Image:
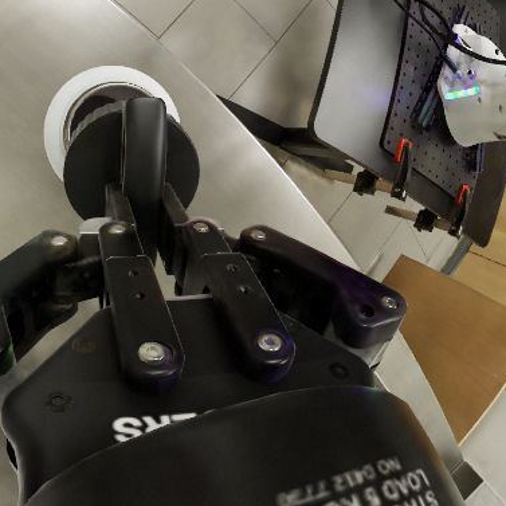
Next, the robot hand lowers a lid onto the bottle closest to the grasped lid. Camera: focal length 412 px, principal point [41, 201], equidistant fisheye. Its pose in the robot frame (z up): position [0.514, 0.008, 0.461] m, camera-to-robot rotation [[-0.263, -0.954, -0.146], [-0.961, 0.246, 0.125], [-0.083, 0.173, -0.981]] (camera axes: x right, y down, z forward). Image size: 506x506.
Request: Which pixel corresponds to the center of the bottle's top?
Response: [119, 135]
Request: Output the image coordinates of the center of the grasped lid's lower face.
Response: [129, 163]
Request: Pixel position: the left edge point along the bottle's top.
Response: [65, 134]
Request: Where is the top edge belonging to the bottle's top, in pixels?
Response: [119, 81]
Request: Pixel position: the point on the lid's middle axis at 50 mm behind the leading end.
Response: [139, 204]
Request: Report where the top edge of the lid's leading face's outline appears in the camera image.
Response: [131, 99]
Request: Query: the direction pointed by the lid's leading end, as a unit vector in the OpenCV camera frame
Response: [0.11, -0.43, 0.90]
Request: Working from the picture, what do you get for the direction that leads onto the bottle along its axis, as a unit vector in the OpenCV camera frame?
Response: [0.08, -0.17, 0.98]
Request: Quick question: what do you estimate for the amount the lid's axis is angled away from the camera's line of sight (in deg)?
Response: 21°
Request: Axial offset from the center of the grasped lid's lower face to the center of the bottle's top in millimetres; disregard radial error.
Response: Can't tell exactly when looking along the axis: probably 0 to 16 mm. A look from the side would settle it.
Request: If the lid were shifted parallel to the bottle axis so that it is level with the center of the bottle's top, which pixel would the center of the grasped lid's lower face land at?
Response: [126, 161]
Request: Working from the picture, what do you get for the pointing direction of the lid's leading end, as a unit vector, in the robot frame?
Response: [0.25, -0.10, -0.96]
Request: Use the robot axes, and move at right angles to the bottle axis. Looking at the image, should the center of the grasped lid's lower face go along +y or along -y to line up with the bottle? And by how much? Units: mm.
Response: +y, 0.4 mm
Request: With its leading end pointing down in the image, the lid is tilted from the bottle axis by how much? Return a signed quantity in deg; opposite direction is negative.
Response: -15
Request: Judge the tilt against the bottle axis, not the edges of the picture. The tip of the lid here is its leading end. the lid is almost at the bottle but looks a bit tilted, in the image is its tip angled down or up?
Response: its tip is angled up.
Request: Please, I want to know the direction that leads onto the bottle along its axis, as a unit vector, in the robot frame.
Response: [0.00, 0.00, -1.00]
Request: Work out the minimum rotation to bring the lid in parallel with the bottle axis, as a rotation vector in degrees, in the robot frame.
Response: [6, 14, 0]
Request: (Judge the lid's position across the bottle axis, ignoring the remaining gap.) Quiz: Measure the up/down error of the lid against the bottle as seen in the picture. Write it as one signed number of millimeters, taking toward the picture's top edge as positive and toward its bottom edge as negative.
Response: -14.5 mm
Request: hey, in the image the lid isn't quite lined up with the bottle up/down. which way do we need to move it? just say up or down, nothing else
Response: up
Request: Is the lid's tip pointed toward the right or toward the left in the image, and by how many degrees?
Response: Toward the right, 2°
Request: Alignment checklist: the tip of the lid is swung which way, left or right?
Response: right
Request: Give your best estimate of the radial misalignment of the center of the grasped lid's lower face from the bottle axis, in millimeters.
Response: 15.1 mm
